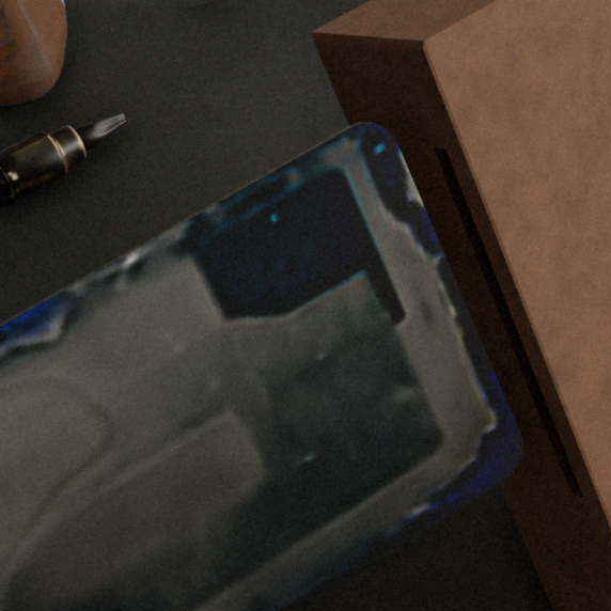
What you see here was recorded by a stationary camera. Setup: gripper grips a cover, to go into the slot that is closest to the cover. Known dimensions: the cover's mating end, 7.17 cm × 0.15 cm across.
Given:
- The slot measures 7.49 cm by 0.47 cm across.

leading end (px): (460, 289)
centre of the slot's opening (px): (511, 330)
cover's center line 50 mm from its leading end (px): (224, 439)
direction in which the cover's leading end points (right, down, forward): [0.80, -0.52, 0.31]
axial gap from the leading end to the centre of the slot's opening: 8.6 mm
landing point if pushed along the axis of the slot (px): (498, 265)
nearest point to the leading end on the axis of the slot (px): (474, 354)
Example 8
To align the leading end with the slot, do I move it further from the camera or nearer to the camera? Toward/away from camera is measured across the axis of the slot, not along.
further
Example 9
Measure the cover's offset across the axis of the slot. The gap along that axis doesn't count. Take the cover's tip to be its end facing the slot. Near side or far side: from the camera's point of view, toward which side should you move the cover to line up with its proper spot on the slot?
Far side
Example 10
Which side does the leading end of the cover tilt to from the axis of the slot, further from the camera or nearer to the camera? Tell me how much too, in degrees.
nearer, 1°
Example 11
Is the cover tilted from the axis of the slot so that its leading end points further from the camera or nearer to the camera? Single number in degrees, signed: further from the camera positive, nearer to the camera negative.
-1
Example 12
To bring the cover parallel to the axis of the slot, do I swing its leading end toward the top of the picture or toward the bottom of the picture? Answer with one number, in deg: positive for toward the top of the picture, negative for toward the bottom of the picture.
-1
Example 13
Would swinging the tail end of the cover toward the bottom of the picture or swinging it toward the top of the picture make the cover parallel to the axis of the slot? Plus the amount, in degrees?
up, 1°
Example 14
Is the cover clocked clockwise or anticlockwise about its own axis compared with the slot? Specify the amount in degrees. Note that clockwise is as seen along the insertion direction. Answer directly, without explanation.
anticlockwise, 1°
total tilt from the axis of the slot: 1°
